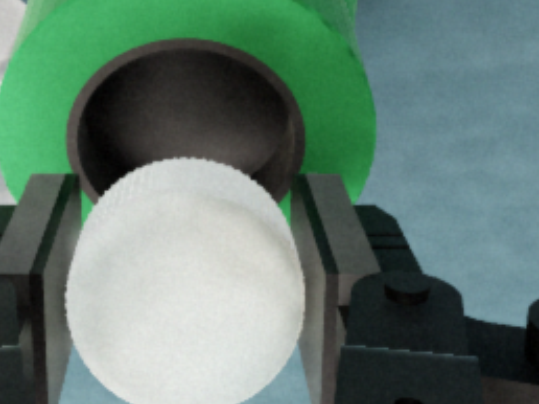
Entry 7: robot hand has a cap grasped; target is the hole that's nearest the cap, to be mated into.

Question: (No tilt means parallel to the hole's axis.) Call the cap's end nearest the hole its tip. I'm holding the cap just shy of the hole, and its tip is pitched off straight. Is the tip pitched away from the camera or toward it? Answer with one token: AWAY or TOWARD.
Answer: AWAY
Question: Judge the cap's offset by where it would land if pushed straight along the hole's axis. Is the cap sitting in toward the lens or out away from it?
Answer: out
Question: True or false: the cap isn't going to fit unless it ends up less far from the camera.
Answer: True
